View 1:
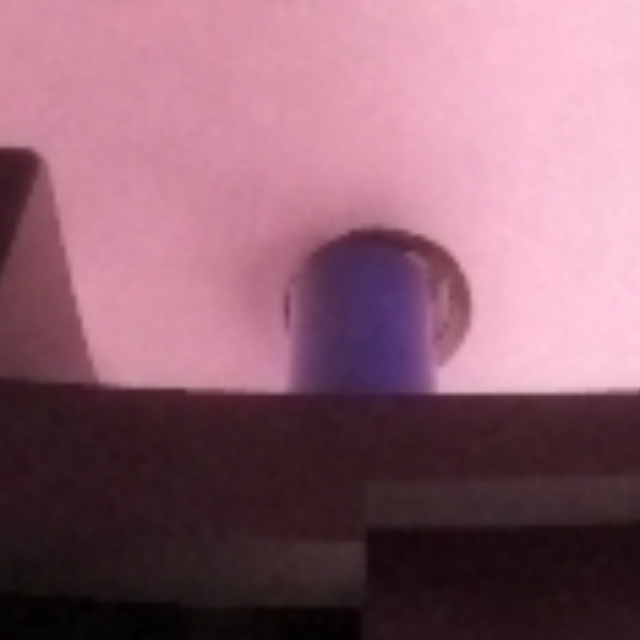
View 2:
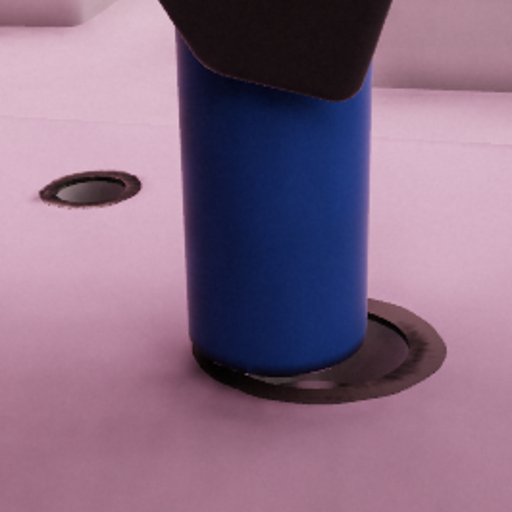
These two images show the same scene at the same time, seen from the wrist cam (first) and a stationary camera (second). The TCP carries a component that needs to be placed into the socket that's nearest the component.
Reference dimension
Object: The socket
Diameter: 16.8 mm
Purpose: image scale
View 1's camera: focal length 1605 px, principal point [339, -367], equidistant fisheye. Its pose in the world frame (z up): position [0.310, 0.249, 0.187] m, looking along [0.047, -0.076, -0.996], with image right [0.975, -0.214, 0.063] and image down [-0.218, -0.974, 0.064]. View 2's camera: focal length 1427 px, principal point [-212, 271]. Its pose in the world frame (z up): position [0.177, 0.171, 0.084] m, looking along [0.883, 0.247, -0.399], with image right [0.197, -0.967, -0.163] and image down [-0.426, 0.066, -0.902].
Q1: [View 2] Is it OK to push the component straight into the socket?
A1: No. Swing the component's tail end 4° away from the camera, pivoting on its leading end. Move the component 3.4 mm right and 2.1 mm away from the camera. Then push it straight in.
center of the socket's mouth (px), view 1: [379, 310]
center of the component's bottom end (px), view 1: [359, 297]
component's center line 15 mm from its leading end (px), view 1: [360, 361]
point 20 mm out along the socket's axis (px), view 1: [395, 394]
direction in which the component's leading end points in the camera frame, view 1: [0.01, -0.09, 1.00]
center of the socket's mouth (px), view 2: [313, 344]
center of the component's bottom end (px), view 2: [275, 333]
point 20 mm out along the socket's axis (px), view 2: [309, 149]
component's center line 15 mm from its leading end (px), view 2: [274, 192]
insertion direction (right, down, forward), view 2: [0.16, 0.90, 0.40]
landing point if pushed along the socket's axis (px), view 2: [276, 355]
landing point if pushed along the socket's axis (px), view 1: [358, 288]
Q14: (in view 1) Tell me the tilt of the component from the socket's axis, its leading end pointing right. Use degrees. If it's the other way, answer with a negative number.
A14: +4
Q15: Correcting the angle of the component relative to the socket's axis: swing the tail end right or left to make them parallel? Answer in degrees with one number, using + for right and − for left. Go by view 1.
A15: +4
